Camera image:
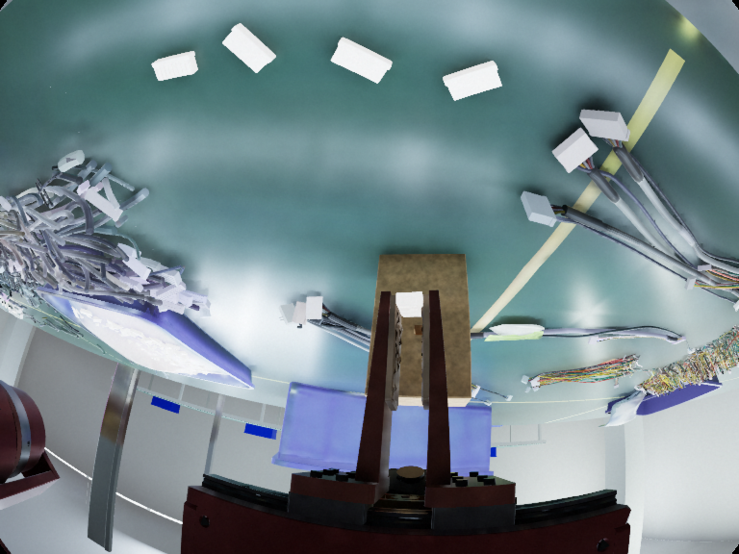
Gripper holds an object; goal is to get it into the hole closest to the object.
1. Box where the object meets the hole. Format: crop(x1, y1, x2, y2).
crop(330, 230, 490, 390)
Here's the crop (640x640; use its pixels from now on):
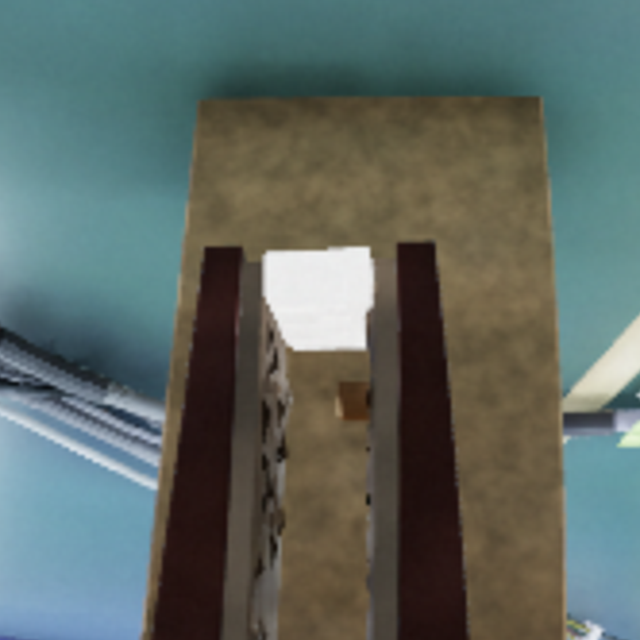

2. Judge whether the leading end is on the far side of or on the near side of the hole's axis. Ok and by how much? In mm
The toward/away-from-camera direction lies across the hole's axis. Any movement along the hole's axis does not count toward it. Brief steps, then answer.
Leading end at (330,326), hole at (374,401)
Gap along the axis ≈ 40.7 mm
Pushed straight in, it lands at (343,459)
Its miss has a component of 56.0 px to the near side
Scale that way ≈ 6.9 px/mm
Offset = 56.0 / 6.9 = 8.1 mm
Answer: Near side, 8.1 mm

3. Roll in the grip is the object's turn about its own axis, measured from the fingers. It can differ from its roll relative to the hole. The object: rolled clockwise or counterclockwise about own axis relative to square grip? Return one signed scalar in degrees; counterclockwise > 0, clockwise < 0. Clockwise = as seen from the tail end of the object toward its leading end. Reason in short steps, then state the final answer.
Across its leading end, its midline runs from (285,328) to (376,324)
Square in the fingers, that would run from (285,327) to (376,325)
So it's rolled about 1° counterclockwise
Answer: +1

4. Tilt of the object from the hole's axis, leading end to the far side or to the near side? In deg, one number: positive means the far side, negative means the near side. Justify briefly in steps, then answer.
Leading end at (330,326)
20 mm back along its center line: (317,276)
If it were straight, that would be at (320,229)
The difference has a component of 43.2 px to the near side
At about 9.7 px/mm, that's 43.2 / 9.7 = 4.5 mm
Its tail end leans asin(4.5 / 20) = 13° that way, so its leading end points to the far side
Answer: +13
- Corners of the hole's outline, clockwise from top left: (338,381), (412,382), (412,421), (336,420)
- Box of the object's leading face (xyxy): [285, 301, 376, 351]
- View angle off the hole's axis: 23°
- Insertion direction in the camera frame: [0.16, 0.53, 0.83]
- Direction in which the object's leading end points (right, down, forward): [0.19, 0.33, 0.93]
